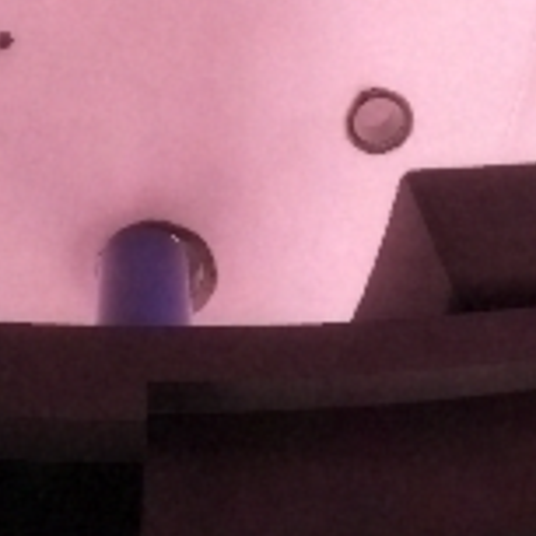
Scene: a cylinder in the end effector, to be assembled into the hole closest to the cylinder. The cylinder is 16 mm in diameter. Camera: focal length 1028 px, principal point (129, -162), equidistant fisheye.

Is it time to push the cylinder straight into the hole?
Not yet. Tilt the cylinder's rear end 4 degrees left, pivoting on its leading end. Move the cylinder 2.8 mm right and 2.8 mm away from the camera. Then slide it straight in.
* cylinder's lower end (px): (142, 263)
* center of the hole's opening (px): (157, 273)
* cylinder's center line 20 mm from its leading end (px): (143, 320)
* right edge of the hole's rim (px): (203, 278)
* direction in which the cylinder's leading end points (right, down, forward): [0.01, -0.09, 1.00]
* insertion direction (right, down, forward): [0.08, -0.07, 0.99]
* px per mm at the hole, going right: 5.4
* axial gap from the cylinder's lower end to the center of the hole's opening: 2.3 mm
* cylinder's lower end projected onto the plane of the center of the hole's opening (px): (143, 258)
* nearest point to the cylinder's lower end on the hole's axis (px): (156, 278)
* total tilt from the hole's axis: 4 degrees
